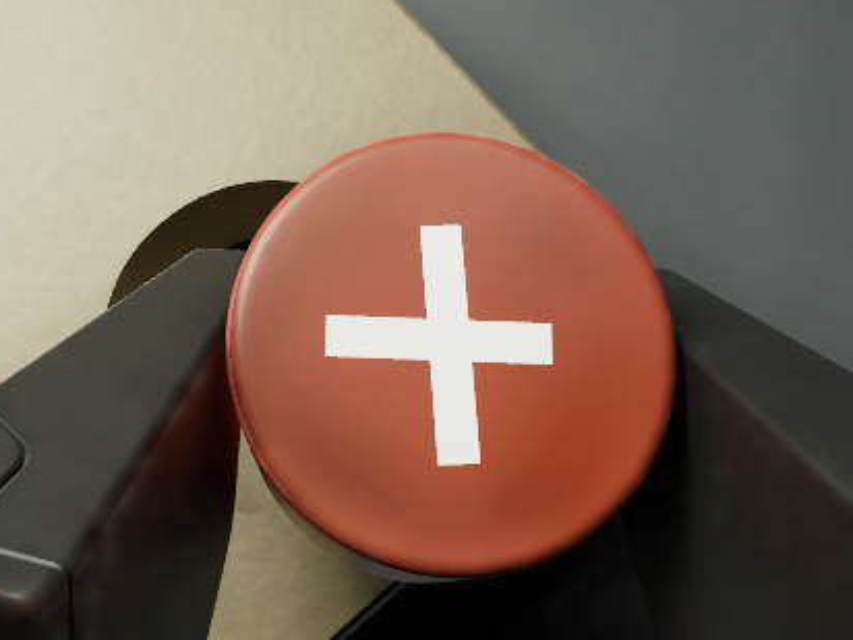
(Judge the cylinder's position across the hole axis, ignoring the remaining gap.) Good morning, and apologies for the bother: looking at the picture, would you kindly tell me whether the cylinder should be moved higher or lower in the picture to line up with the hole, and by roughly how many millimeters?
Higher, by 7.1 mm

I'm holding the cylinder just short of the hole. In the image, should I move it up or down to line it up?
up

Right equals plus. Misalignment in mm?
12.7 mm

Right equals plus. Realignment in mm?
-12.7 mm

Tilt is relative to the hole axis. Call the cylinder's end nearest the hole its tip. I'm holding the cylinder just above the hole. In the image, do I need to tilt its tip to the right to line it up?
Yes

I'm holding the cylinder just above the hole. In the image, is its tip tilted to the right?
No
